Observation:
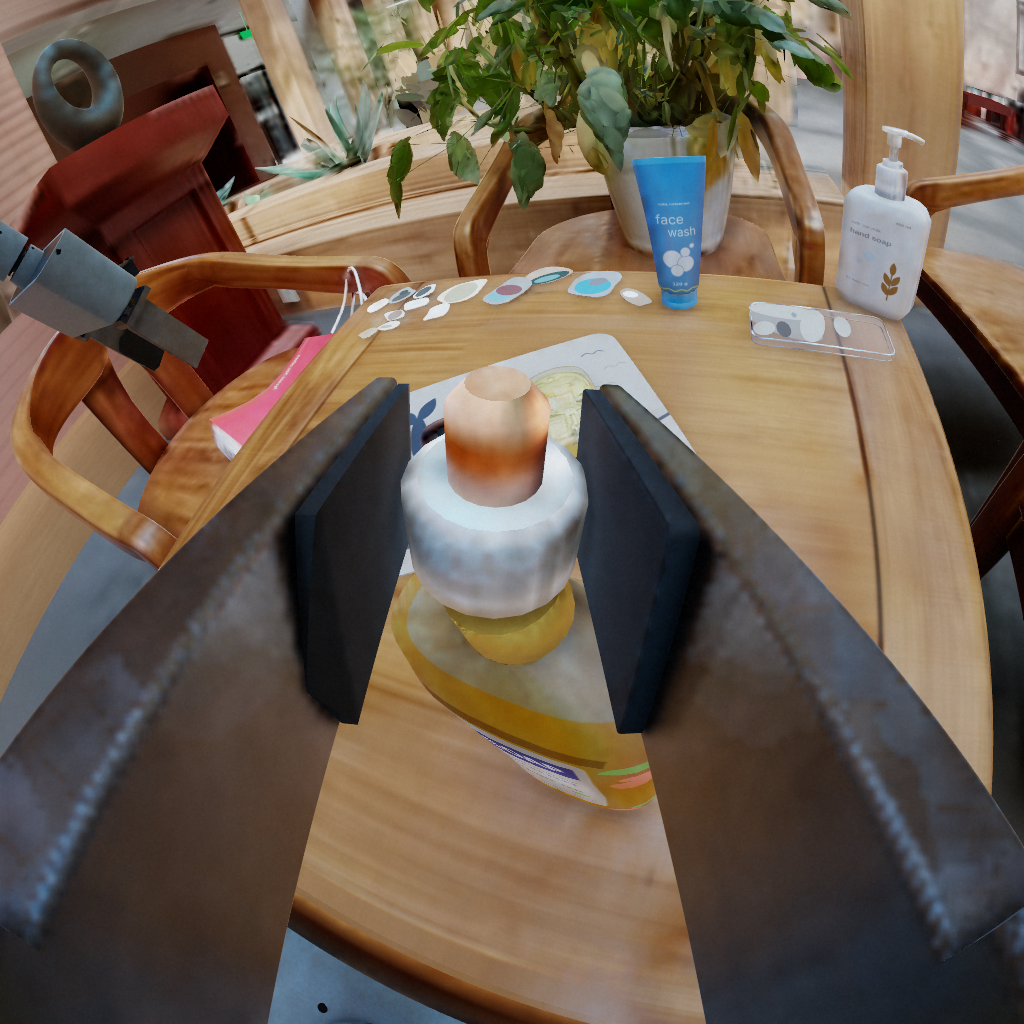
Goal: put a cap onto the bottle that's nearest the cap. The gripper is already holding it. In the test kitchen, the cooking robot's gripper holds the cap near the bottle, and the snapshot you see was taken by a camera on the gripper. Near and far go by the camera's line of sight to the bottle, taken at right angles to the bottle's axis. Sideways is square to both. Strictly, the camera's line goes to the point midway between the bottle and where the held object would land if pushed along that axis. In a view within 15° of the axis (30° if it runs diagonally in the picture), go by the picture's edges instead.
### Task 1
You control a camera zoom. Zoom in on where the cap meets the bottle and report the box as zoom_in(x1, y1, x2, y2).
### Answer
zoom_in(320, 260, 760, 700)
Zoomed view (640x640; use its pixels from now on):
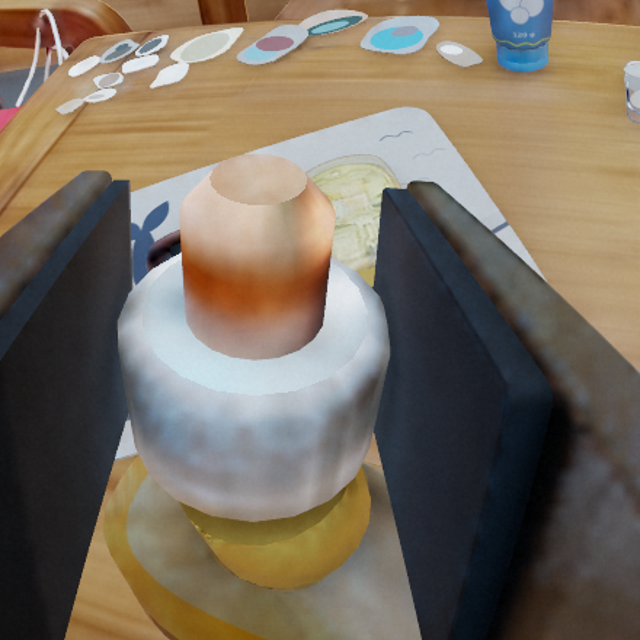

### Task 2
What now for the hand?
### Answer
Tilt the cap's rear end 16.3° left, pivoting on its lower end. Move the cap 1 mm left and 3 mm closer to the camera. Then slide it straight on.
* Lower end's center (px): (252, 418)
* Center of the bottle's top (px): (262, 459)
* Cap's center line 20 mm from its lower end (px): (255, 303)
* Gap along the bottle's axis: 5 mm
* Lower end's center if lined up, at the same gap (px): (252, 438)
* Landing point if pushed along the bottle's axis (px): (262, 440)
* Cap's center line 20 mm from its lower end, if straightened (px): (205, 317)
